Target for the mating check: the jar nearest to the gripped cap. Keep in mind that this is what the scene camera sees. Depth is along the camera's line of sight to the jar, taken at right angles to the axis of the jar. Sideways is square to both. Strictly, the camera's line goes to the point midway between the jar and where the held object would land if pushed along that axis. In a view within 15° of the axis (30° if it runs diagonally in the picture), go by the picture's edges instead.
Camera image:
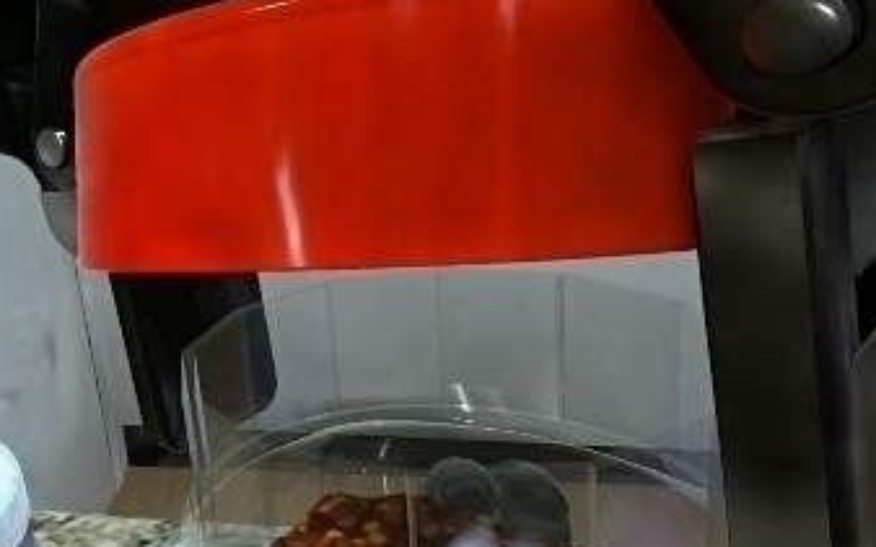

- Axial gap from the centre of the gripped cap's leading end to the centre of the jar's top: 11 mm
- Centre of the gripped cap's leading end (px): (359, 254)
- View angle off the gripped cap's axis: 88°
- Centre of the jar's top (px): (425, 351)
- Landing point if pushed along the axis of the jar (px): (368, 355)
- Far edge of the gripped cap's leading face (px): (361, 246)
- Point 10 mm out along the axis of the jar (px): (420, 261)
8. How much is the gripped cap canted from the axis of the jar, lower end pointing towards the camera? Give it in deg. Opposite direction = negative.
17
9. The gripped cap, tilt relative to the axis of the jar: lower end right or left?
Left
